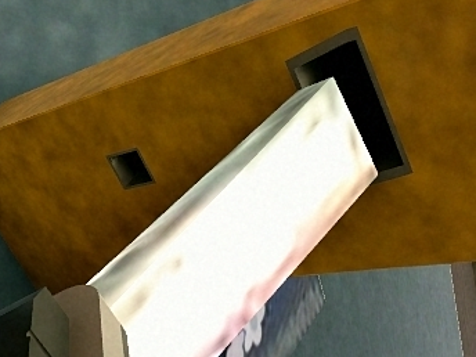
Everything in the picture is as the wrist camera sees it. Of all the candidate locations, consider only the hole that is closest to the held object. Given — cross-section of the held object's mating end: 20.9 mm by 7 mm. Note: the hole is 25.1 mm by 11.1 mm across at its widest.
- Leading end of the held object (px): (339,128)
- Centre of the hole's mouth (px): (348,116)
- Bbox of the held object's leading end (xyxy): [303, 75, 375, 175]
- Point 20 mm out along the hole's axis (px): (316,178)
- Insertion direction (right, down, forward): [0.51, -0.56, 0.65]
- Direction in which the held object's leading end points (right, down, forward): [0.70, -0.63, 0.33]
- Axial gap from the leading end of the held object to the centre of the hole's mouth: 5.1 mm
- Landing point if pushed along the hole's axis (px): (347,113)
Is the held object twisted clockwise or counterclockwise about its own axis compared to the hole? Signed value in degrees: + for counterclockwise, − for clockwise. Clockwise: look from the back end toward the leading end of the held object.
-0.8
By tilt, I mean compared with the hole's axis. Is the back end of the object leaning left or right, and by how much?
Left, 13.0°
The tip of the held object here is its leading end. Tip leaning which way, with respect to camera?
Toward the camera.
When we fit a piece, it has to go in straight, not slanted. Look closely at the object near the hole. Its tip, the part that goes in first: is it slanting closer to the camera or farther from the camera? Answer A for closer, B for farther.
A
